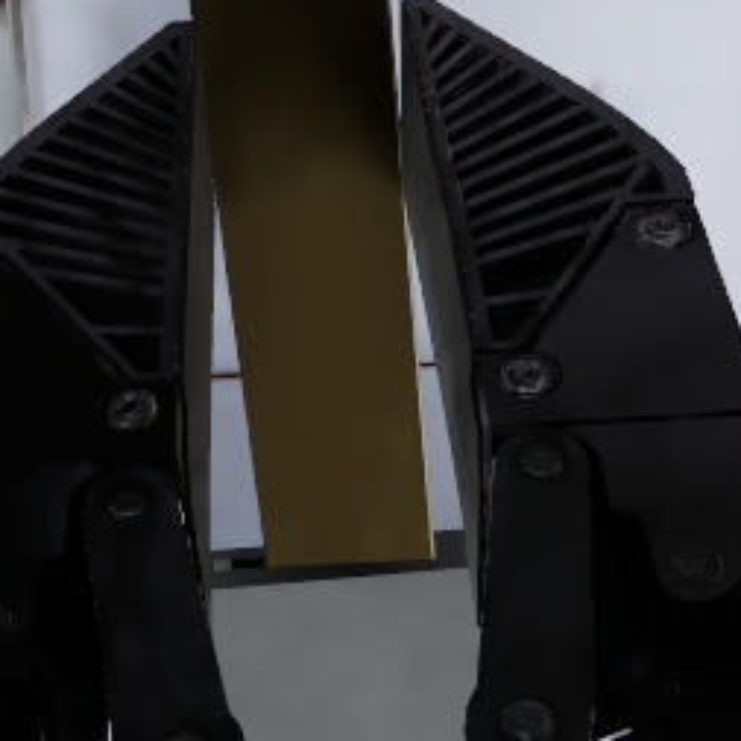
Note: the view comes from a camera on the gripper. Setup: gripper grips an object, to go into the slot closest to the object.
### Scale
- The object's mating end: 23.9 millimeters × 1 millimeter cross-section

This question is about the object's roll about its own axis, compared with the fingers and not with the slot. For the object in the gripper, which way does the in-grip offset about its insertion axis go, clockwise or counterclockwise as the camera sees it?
clockwise

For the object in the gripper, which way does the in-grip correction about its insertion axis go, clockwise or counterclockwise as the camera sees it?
counterclockwise

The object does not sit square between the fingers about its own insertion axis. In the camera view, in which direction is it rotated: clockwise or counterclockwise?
Clockwise

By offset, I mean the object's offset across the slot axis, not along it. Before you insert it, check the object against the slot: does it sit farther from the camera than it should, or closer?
Closer

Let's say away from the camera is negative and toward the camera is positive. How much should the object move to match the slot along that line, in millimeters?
-6 mm

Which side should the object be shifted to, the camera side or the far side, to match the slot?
The far side, 6 mm.

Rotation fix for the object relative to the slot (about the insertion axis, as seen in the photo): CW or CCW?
CCW

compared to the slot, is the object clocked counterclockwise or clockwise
clockwise

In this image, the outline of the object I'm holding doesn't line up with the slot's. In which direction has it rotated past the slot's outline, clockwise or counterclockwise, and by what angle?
Clockwise, 5°.

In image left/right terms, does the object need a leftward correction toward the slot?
Yes

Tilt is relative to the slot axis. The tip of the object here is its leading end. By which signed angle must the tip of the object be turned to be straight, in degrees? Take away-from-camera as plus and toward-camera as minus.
+8°

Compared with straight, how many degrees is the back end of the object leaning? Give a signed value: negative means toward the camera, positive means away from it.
+8°

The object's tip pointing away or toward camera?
toward
